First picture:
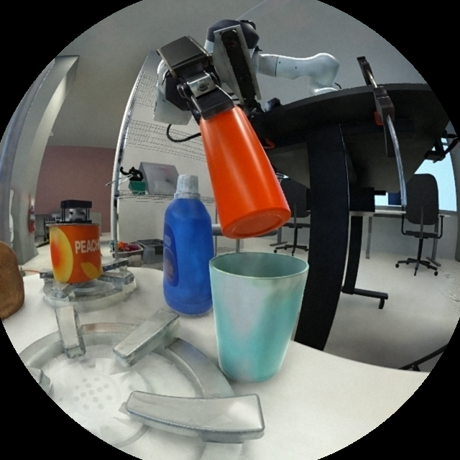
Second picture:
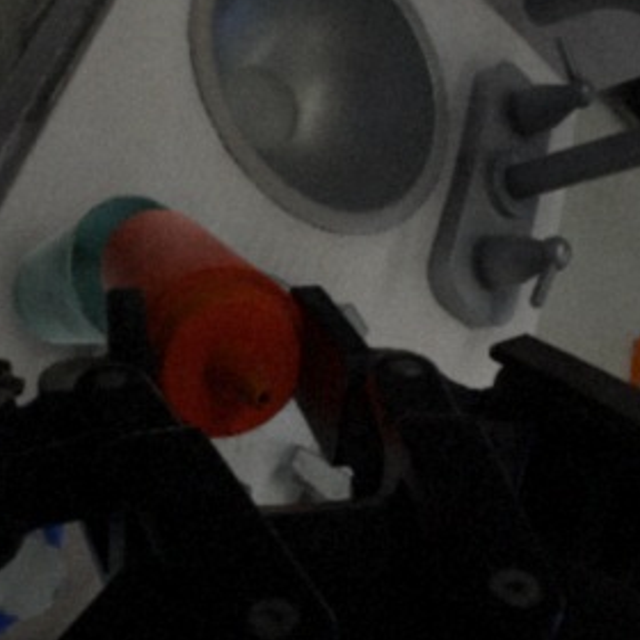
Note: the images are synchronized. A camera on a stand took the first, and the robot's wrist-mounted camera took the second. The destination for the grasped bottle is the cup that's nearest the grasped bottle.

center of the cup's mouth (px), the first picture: (259, 261)
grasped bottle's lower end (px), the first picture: (257, 226)
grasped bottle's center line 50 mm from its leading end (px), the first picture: (233, 152)
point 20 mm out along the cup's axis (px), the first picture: (260, 219)
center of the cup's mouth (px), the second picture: (137, 269)
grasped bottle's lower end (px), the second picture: (157, 266)
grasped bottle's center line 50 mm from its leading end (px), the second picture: (190, 311)
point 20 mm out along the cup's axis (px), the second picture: (168, 259)
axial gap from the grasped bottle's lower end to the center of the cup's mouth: 16 mm
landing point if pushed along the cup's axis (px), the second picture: (133, 274)
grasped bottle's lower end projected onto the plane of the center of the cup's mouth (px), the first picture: (256, 260)

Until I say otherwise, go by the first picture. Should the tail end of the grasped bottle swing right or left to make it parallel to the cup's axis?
right

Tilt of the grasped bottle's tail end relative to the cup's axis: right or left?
left

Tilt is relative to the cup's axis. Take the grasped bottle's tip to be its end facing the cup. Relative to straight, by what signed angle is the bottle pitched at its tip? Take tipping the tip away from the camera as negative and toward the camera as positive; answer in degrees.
+21.7°

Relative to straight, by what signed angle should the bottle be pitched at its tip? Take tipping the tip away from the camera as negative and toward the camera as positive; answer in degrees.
-21.7°
